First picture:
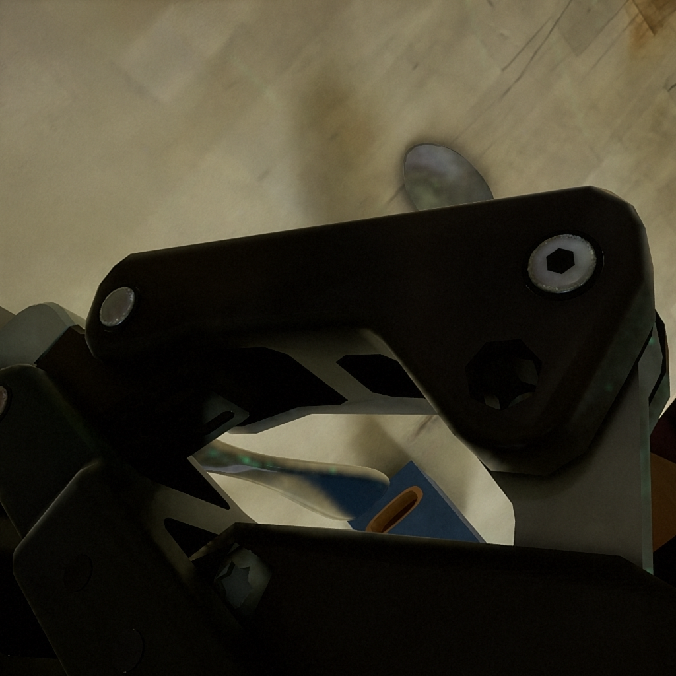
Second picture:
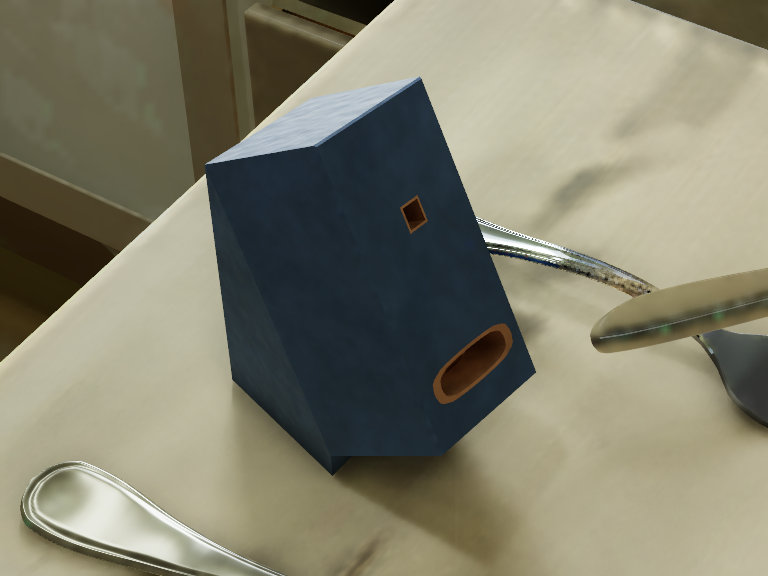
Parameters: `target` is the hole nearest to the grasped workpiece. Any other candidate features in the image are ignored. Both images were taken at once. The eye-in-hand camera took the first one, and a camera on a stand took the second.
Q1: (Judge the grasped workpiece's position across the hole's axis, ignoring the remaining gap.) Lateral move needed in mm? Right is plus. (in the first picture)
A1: -7 mm
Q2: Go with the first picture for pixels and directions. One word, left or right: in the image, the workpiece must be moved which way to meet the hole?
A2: left
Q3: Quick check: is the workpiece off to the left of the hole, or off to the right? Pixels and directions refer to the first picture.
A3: It's off to the right.
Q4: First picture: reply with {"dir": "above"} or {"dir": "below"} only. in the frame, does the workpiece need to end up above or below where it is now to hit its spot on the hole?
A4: {"dir": "above"}
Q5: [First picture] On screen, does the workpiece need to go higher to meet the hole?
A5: Yes
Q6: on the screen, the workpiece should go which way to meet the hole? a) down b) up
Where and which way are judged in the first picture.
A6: b
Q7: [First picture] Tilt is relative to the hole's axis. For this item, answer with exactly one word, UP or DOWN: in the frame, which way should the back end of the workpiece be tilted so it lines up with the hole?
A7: UP
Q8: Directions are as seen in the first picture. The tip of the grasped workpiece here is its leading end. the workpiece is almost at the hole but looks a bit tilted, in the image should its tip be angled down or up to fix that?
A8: its tip should be angled down.
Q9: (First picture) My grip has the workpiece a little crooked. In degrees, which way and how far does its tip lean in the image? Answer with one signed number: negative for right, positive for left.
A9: -2°
